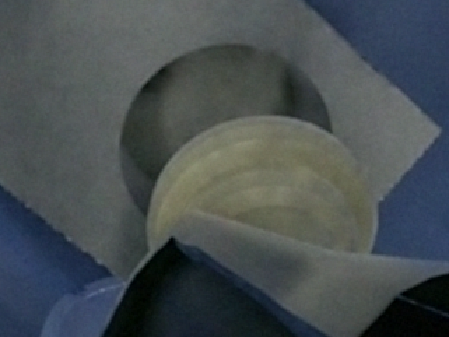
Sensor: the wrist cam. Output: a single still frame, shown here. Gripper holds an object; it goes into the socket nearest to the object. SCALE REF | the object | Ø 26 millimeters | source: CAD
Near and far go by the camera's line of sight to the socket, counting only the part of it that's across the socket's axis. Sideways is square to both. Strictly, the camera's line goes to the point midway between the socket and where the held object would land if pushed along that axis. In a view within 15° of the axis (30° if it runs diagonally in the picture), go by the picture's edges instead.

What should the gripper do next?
Tilt the object's tail end 8° right and 5° to the near side, pivoting on its leading end. Move the object 1.7 mm to the near side. Then guide it straight in.
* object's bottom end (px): x=261, y=216
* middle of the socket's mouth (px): x=228, y=150
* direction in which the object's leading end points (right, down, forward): [-0.05, -0.22, 0.97]
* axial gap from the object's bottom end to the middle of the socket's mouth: 21.5 mm
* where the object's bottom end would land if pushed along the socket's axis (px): x=232, y=161
